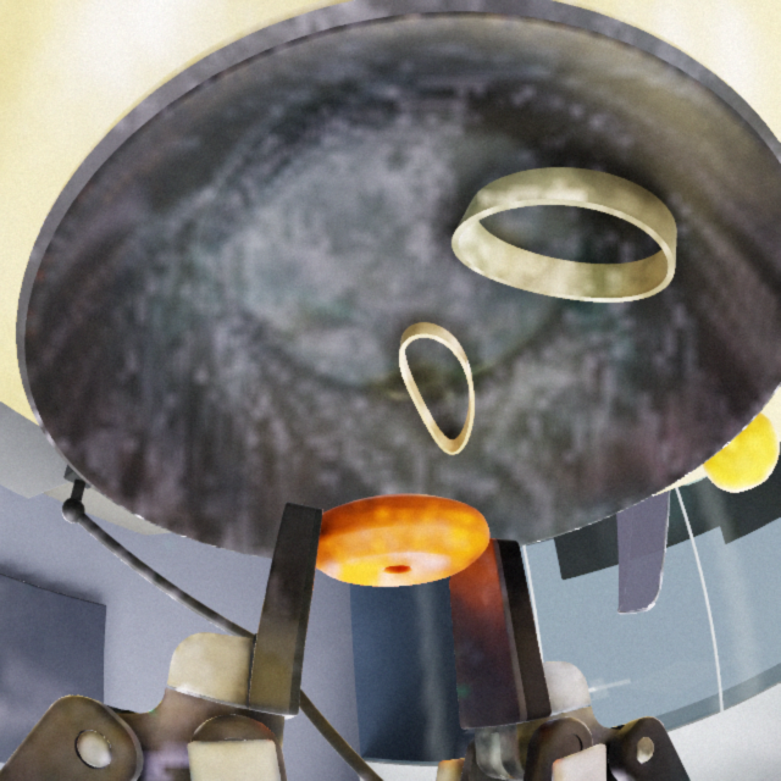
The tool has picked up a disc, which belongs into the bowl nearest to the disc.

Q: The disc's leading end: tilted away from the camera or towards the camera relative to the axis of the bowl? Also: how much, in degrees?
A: away, 7°
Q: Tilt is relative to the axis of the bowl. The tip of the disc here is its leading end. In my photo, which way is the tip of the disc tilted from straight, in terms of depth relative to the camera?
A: Away from the camera
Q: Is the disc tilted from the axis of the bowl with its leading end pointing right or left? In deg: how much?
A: 0°
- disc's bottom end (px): (395, 520)
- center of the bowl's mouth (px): (450, 497)
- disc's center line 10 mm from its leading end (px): (398, 563)
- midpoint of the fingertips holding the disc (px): (396, 543)
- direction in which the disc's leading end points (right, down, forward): [-0.05, -0.74, 0.67]
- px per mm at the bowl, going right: 4.5
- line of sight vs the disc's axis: 67°
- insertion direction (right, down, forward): [-0.07, -0.82, 0.57]
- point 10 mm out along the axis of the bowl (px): (456, 540)
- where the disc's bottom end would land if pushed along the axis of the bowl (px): (394, 503)
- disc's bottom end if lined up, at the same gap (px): (452, 515)
